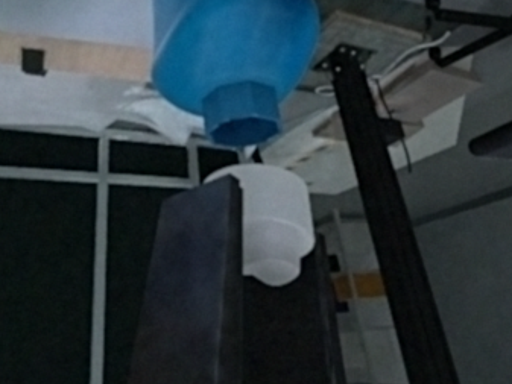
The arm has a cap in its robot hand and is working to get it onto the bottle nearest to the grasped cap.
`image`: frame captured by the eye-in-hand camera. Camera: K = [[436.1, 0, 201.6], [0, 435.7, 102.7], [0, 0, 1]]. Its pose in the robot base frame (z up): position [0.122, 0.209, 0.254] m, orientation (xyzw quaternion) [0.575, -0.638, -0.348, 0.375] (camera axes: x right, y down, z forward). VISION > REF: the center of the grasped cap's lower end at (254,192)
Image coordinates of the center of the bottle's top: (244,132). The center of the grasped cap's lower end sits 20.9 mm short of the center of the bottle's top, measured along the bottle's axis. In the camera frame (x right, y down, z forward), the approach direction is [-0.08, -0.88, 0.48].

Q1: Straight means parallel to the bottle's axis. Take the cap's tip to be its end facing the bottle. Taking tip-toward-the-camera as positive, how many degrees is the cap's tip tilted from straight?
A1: -13 degrees
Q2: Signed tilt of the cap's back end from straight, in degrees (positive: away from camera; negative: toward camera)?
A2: -13°
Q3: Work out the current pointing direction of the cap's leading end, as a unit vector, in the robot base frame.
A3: [-0.22, -0.13, -0.97]
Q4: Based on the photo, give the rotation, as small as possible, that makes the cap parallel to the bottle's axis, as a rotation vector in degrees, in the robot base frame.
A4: [8, -12, 0]
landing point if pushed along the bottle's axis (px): (245,130)
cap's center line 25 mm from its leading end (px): (255,276)
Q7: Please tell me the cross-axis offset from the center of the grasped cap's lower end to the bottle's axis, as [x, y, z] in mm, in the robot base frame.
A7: [-2.2, 0.2, 0.0]
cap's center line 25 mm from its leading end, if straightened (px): (266,281)
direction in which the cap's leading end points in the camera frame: [0.07, -0.76, 0.65]
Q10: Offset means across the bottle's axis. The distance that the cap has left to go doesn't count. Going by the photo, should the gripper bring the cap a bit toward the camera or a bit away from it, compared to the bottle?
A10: A bit away from the camera, 2 mm.
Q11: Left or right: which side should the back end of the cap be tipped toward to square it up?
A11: Right
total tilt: 15°
